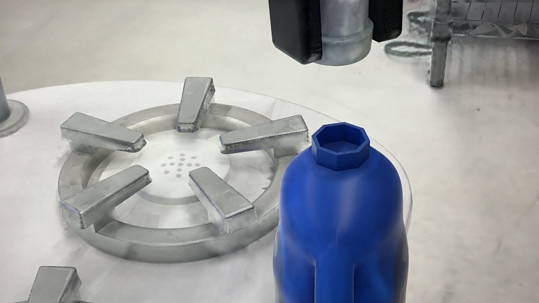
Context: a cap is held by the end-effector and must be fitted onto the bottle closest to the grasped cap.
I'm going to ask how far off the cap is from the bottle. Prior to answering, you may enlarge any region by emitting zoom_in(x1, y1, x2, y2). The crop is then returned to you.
zoom_in(200, 0, 440, 240)
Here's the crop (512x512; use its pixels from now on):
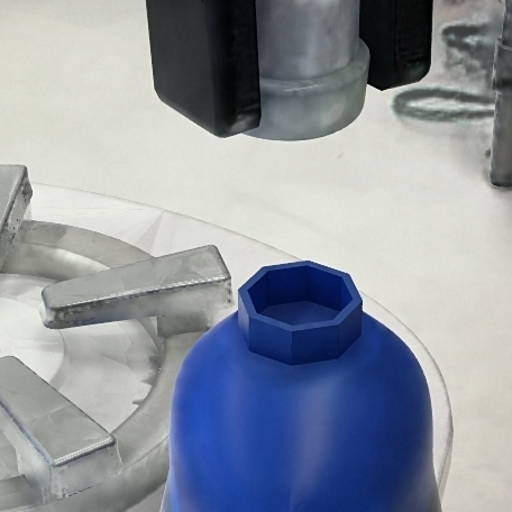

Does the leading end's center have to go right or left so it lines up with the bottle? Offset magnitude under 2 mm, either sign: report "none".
Right

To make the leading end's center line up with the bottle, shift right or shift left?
Right

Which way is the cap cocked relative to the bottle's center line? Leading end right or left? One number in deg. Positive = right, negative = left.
-4

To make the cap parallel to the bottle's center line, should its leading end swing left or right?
Right

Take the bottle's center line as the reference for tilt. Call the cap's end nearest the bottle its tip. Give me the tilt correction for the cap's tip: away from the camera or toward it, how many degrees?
Toward the camera, 5°
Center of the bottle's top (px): (299, 294)
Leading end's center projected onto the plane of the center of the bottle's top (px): (281, 276)
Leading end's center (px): (281, 97)
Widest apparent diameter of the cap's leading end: 166 px
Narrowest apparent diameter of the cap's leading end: 90 px
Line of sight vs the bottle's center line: 56°

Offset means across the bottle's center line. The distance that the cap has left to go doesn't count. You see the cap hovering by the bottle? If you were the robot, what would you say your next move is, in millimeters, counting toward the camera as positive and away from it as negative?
+4.9 mm
